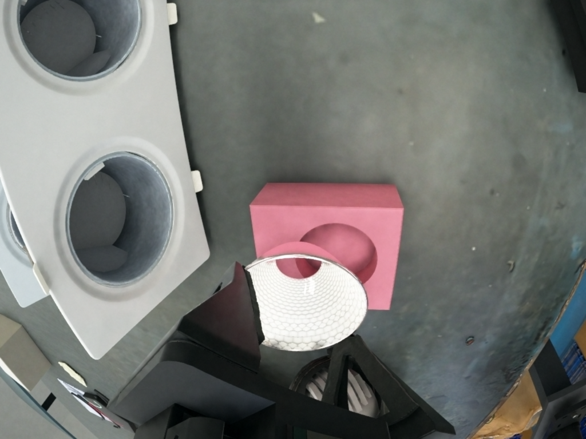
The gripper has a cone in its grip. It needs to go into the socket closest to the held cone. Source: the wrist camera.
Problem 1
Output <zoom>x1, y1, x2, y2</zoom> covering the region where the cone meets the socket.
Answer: <zoom>190, 100, 470, 380</zoom>
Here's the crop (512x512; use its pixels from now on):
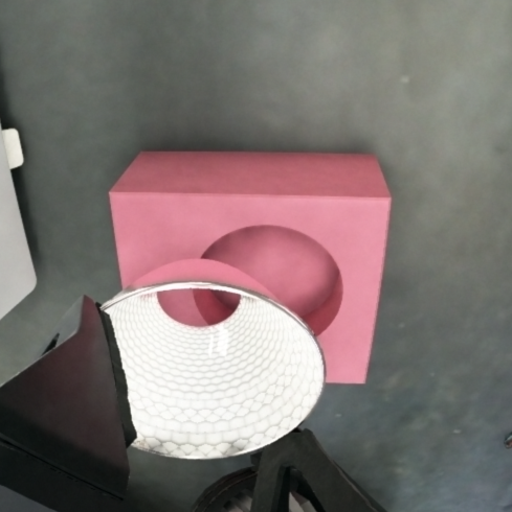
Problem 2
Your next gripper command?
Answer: Swing the cone's tail end 9° to the left and 3° nearer to the camera, pivoting on its leading end. Shift the cone 23 mm to the right and 2 mm further from the camera. Then slide it straight in.
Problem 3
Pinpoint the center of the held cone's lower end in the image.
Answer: (198, 295)
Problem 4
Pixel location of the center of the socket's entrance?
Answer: (267, 292)
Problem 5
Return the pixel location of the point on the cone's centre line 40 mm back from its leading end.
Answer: (194, 384)
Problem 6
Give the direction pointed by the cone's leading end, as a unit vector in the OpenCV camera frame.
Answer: [0.04, -0.51, 0.86]
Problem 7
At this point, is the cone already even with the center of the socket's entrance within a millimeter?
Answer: no
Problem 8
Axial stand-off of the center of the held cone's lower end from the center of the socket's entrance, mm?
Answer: 12 mm
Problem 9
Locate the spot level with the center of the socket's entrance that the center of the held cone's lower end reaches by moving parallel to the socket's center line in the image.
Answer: (204, 275)
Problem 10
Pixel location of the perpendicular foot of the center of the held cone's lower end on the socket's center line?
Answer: (264, 313)
